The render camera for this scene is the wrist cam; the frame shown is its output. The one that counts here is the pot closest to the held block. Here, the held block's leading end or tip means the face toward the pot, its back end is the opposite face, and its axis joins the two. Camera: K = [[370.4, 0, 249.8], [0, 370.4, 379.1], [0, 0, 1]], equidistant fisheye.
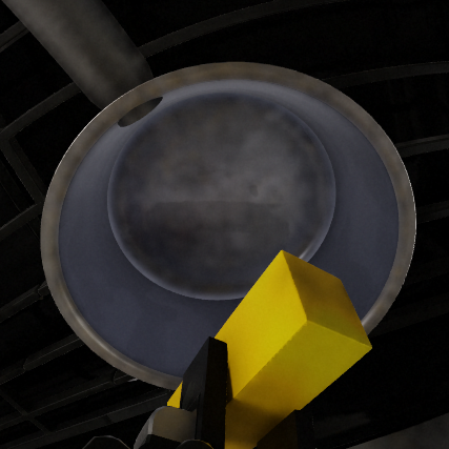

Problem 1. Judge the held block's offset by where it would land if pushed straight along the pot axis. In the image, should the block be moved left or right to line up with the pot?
Right

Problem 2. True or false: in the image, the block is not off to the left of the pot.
False

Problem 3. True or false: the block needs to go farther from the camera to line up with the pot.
False

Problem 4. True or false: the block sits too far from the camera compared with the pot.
True

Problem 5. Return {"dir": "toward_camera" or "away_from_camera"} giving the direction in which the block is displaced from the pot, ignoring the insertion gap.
{"dir": "away_from_camera"}

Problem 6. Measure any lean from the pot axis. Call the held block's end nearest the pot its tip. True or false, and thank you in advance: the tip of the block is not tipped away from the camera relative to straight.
True
